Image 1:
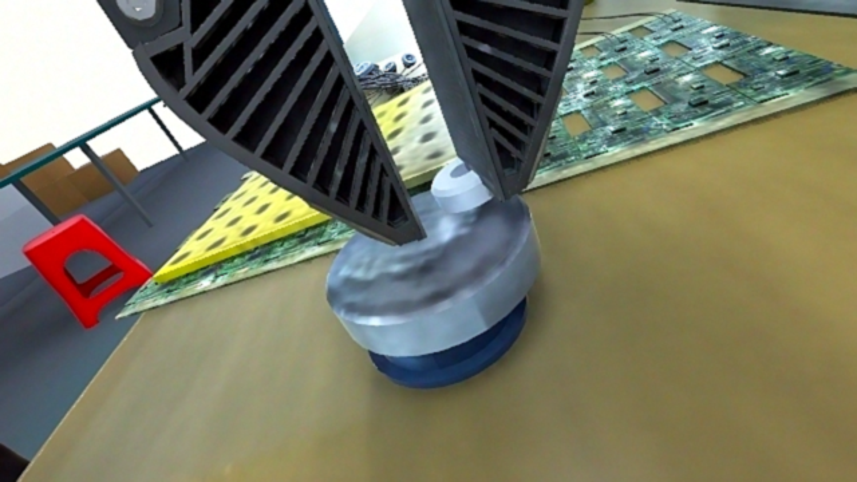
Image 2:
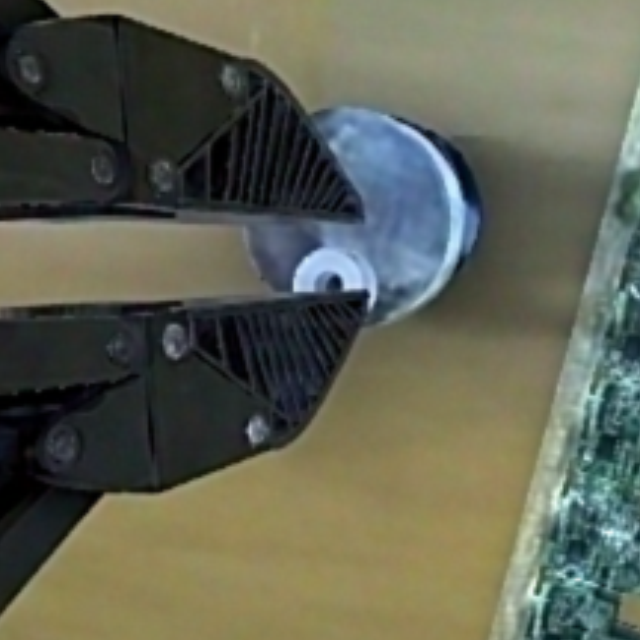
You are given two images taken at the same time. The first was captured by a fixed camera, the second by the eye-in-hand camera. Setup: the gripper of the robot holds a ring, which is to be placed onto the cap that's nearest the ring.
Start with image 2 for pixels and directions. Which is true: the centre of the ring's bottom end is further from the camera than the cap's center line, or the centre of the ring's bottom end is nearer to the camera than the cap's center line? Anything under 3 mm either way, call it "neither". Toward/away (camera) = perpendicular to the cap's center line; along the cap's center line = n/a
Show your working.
Image 2: leading end at x=339, y=287, cap at x=342, y=218
Image 1: leading end at x=473, y=188, cap at x=421, y=239
Let g be the gap along the axis, d the offset away from image 2's camera, and s the offset downward in image 2
s ≈ 14.4 mm
In image 2 it looks -0.6 mm out along the axis: 0.44 g + 0.9 d - 0.07 s = -0.6
In image 1 it looks 4.8 mm out along the axis: 0.87 g - 0.49 d - 0.05 s = 4.8
Solving: g = 5.2 mm, d = -2.1 mm
Final answer: neither

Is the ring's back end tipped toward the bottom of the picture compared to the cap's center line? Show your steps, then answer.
Leading end at x=339, y=287
10 mm back along its center line: x=317, y=282
If it were straight, that would be at x=315, y=288
The difference has a component of 5.5 px toward the top of the picture
At about 5.12 px/mm, that's 5.5 / 5.12 = 1.1 mm
Its back end leans asin(1.1 / 10) = 6° that way, so its leading end points toward the bottom of the picture
Final answer: No

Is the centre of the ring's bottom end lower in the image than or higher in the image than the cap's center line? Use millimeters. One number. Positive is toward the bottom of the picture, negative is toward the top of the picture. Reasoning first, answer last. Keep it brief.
Leading end at x=339, y=287, cap at x=342, y=218
Gap along the axis ≈ 5.1 mm
Pushed straight on, it lands at x=351, y=287
Its miss has a component of 68.4 px toward the bottom of the picture
Scale that way ≈ 4.77 px/mm
Offset = 68.4 / 4.77 = 14.3 mm
Final answer: 14.3
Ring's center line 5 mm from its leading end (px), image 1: x=463, y=168
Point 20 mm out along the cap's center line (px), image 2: x=293, y=212
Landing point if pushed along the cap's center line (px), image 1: x=481, y=208

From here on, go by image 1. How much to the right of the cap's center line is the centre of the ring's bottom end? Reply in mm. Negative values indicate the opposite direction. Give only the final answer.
14.4

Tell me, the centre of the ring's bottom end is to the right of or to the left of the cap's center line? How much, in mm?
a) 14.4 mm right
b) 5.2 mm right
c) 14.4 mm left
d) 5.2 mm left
a

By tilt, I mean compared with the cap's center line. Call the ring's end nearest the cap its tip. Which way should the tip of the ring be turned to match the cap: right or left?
Left

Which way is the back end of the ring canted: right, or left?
It's canted left.
